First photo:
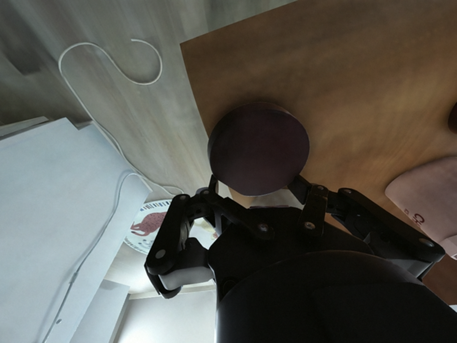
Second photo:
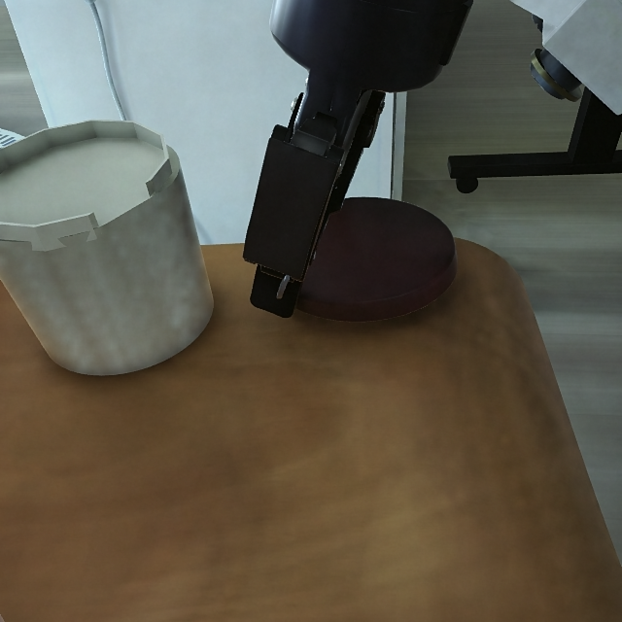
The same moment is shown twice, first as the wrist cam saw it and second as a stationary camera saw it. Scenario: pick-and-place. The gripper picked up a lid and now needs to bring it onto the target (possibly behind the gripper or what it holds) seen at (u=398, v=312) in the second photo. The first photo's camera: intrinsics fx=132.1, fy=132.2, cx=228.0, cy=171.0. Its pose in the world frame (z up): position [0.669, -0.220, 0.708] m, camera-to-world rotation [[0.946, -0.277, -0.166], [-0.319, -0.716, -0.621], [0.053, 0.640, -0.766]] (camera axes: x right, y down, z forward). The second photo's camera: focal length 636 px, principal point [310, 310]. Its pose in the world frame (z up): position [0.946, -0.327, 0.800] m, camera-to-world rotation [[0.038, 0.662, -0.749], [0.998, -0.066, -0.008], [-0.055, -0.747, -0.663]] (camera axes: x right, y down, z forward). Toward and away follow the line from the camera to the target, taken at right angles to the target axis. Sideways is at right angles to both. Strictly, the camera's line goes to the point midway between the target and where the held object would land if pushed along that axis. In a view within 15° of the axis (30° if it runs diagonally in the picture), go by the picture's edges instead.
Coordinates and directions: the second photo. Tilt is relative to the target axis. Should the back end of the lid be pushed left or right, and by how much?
Right, 1.9°
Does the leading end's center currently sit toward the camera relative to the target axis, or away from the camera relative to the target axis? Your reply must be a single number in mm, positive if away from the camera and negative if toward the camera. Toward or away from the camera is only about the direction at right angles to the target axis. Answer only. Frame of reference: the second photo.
29.2
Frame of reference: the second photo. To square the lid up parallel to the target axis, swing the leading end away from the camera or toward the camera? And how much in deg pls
away, 0.4 degrees
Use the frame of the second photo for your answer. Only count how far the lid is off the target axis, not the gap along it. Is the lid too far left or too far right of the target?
left
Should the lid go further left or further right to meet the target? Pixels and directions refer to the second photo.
right
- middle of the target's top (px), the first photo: [279, 127]
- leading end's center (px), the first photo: [253, 154]
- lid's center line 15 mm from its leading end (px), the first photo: [256, 163]
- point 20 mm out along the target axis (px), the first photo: [287, 136]
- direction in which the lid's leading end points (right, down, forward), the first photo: [-0.05, -0.67, 0.74]
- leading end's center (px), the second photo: [361, 264]
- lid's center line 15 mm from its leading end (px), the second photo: [360, 241]
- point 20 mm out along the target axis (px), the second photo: [399, 282]
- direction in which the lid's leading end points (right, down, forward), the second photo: [0.09, 0.75, 0.65]
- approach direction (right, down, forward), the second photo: [0.06, 0.75, 0.66]
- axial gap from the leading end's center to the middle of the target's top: 8.0 mm
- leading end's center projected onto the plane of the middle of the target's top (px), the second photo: [361, 276]
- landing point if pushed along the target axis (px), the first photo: [251, 150]
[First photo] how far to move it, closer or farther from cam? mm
closer, 6.1 mm
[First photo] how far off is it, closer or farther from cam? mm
farther, 6.1 mm
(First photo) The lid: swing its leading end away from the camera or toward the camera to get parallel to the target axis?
away
